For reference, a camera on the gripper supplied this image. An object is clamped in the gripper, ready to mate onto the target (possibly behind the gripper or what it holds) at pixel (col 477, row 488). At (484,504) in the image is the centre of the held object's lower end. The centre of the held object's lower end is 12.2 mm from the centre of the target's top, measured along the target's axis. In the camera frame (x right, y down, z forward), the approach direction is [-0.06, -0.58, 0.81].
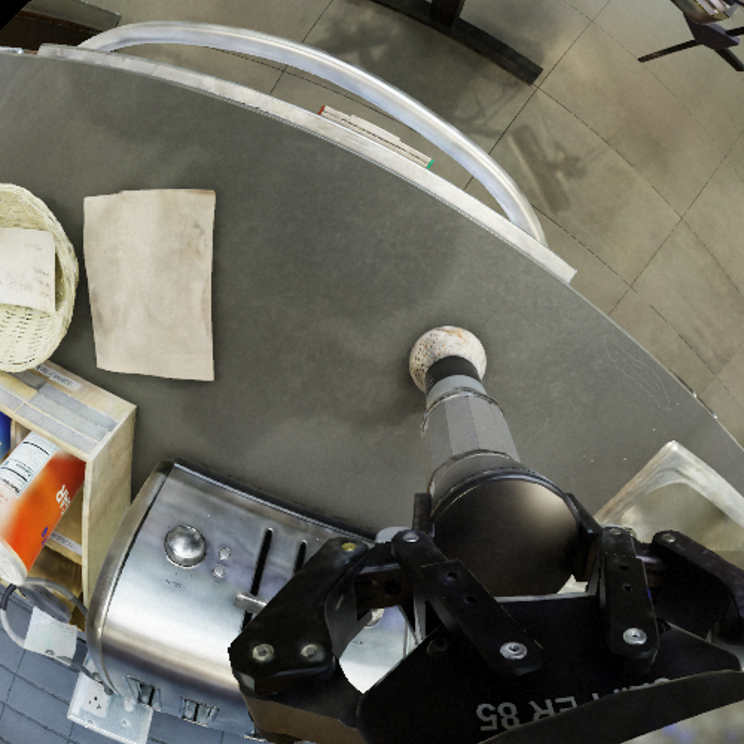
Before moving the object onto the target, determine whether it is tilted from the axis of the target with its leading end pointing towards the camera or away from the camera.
away

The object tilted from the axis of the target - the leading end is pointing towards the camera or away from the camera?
away

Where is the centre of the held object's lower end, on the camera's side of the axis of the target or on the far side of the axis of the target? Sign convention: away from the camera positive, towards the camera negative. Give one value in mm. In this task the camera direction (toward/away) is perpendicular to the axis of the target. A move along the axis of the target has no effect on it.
0

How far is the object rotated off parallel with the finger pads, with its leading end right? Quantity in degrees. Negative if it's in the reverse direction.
+1

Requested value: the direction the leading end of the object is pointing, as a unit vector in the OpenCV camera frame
[0.00, -0.17, 0.99]

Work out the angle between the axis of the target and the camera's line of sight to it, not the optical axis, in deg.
45 degrees

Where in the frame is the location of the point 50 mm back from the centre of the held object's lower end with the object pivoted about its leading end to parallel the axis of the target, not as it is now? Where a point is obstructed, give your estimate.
(504,595)

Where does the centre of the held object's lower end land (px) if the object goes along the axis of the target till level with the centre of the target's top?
(480,486)
